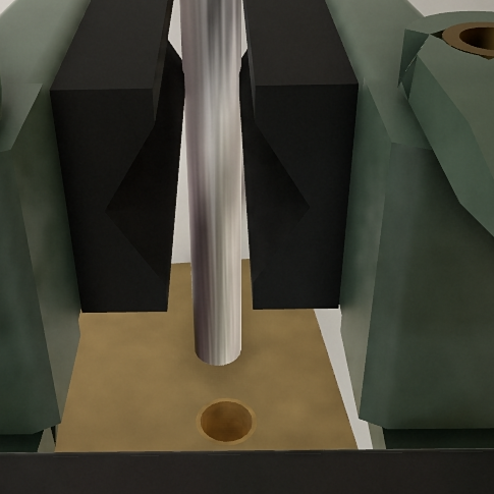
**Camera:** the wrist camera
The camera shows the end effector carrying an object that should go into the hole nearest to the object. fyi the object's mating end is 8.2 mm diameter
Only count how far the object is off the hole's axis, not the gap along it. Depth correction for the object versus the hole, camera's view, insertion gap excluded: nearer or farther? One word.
nearer
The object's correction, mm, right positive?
1 mm
